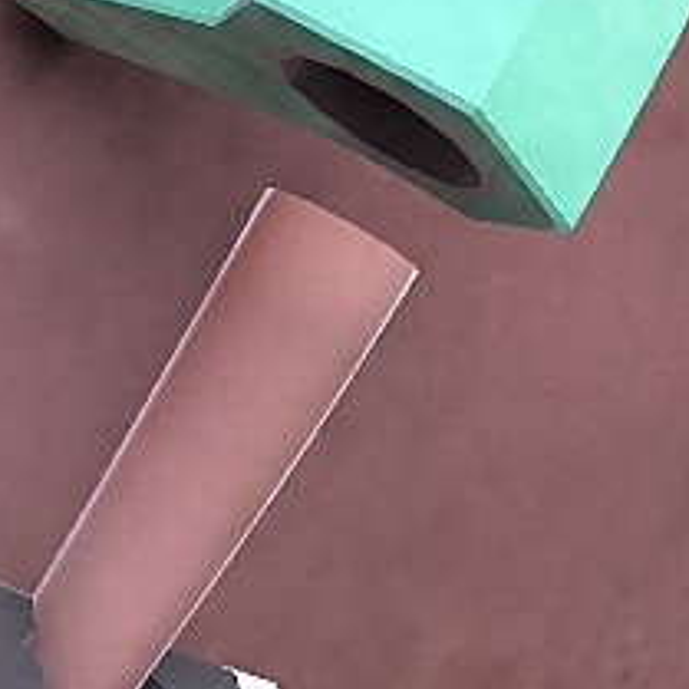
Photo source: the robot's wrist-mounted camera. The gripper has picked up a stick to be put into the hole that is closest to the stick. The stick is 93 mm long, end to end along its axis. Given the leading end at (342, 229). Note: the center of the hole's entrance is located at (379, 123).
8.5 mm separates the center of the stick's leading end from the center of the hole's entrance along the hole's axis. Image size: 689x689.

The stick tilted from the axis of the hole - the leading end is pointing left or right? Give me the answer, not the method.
Left
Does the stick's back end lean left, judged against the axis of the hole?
No
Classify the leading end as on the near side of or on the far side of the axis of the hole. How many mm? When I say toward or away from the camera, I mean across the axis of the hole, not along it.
3.0 mm to the near side
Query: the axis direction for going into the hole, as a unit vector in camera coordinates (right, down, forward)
[0.54, -0.84, -0.10]
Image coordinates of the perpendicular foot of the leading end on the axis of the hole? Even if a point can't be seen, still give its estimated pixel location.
(318, 220)
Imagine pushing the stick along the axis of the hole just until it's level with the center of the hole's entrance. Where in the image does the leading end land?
(405, 129)
